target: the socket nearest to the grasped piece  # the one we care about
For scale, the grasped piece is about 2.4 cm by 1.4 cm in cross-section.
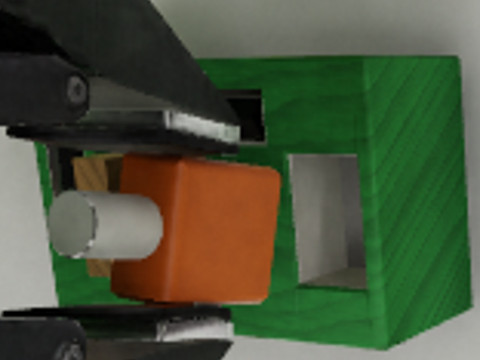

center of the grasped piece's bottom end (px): x=251, y=232
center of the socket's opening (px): x=325, y=221
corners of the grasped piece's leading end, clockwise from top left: x=230, y=165, x=287, y=172, x=273, y=301, x=216, y=290
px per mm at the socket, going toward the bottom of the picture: 5.2
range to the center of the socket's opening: 19.3 cm
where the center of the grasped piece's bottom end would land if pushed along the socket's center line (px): x=309, y=219
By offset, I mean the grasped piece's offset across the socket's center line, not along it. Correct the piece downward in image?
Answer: Yes
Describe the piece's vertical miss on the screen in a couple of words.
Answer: Too far up
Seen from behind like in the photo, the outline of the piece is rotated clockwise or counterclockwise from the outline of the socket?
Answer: clockwise
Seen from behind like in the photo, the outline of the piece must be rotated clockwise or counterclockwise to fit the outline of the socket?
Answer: counterclockwise
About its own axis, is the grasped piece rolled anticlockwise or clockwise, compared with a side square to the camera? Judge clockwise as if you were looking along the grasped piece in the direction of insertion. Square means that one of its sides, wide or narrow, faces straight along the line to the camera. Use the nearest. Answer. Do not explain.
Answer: clockwise
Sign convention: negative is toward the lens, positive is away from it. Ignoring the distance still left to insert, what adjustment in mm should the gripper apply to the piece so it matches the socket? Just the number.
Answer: -3.6
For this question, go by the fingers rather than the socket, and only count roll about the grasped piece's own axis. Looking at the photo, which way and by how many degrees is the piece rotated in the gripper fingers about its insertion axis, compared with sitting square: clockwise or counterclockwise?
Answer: clockwise, 6°
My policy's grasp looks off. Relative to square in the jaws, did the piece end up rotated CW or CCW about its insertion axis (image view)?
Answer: CW
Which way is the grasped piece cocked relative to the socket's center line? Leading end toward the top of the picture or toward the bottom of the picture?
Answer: down
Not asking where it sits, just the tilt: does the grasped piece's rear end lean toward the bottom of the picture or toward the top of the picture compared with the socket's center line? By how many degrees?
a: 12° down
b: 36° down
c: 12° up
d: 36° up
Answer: c
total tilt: 12°
